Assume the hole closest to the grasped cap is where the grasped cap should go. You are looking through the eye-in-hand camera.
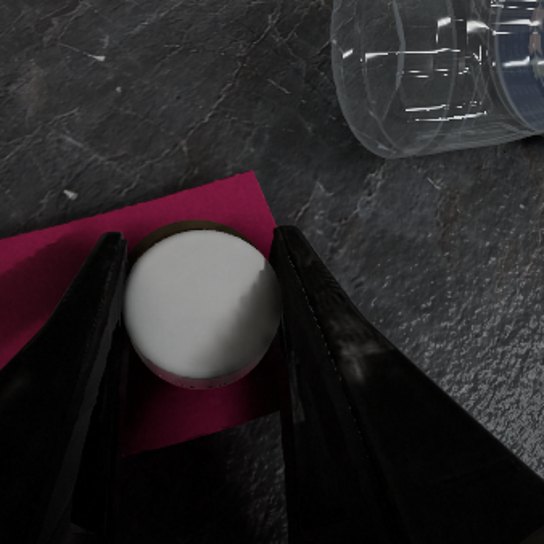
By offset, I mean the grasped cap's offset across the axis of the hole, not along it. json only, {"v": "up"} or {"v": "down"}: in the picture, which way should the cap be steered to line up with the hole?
{"v": "up"}
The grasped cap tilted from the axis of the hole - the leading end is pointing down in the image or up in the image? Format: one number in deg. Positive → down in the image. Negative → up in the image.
5.7
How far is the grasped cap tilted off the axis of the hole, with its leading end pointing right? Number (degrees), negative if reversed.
-0.2
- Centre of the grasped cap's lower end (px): [201, 320]
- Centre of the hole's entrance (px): [194, 292]
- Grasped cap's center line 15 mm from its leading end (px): [202, 300]
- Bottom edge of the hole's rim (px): [195, 359]
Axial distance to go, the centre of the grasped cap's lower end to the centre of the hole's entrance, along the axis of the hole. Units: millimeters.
Hard to tell when looking along the axis: about 0 to 10 mm. A side view would settle it.
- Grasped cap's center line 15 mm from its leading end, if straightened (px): [202, 308]
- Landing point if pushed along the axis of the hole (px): [201, 326]
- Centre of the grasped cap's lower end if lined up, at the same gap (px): [194, 284]
